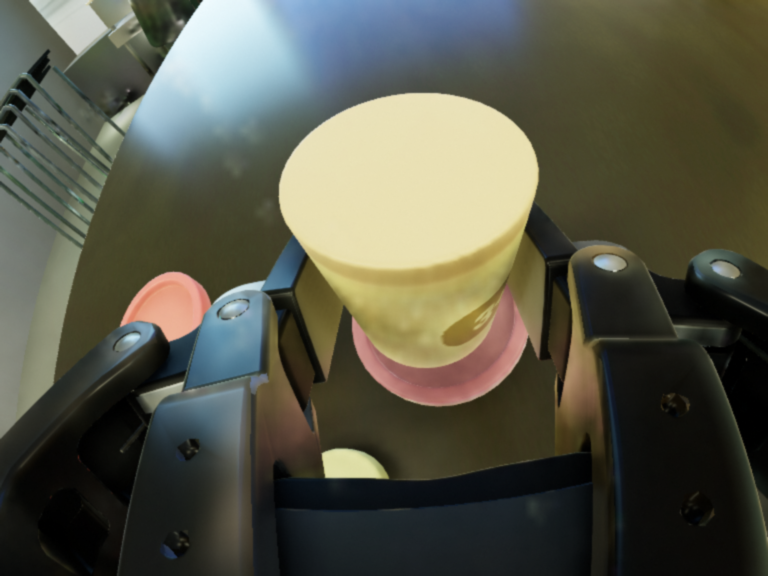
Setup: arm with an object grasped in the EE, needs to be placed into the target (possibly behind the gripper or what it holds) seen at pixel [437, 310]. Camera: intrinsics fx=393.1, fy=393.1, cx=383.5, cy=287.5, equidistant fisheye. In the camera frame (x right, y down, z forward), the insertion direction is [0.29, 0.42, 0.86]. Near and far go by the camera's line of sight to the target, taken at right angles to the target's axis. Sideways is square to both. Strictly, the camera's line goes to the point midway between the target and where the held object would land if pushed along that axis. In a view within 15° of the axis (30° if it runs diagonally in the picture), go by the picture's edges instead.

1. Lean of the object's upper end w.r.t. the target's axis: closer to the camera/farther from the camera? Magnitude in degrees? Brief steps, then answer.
If it were straight, the object would be seen about 25° from end-on
It's seen about 29° from end-on
Its upper end leans 29 - 25 = 4° farther from the camera, so its bottom points closer to the camera
Answer: Farther, 4°
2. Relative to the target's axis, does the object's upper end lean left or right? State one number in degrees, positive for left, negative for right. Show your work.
Bottom at [427, 305]
50 mm back along its center line: [405, 168]
If it were straight, that would be at [369, 194]
The difference has a component of 44.5 px right
At about 5.72 px/mm, that's 44.5 / 5.72 = 7.8 mm
Its upper end leans asin(7.8 / 50) = 9° that way, so its bottom points left
Answer: -9
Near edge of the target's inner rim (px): [471, 379]
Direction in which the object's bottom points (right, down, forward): [0.17, 0.52, 0.84]
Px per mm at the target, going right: 3.4
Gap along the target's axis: 5.8 mm
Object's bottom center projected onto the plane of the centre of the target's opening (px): [431, 312]
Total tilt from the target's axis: 9°
